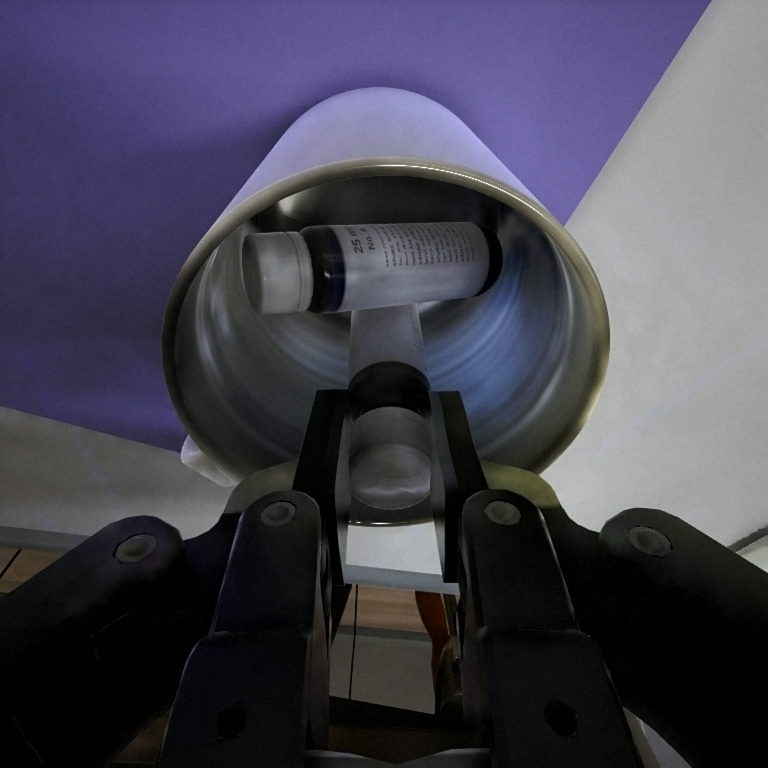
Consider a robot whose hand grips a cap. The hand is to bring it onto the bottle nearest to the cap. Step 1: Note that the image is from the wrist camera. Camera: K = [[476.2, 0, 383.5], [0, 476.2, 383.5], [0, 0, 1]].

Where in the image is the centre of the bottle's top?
(390, 429)

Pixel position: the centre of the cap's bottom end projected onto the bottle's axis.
(391, 444)

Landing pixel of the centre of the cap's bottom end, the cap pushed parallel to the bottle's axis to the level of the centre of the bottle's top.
(389, 425)

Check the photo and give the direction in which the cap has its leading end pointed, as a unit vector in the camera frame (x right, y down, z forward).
[0.00, -0.56, 0.83]

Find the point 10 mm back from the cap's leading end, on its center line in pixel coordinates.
(391, 468)

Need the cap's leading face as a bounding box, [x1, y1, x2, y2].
[347, 405, 433, 471]

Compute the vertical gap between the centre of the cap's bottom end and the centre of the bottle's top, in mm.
5.5 mm

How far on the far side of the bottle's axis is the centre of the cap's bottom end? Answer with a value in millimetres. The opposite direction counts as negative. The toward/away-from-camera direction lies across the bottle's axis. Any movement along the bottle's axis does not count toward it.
-1.5

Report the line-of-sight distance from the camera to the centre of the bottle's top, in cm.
12.4 cm

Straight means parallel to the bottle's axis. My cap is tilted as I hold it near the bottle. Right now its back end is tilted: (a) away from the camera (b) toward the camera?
b

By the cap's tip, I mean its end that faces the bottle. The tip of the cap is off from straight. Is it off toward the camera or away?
away

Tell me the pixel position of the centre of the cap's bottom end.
(390, 440)
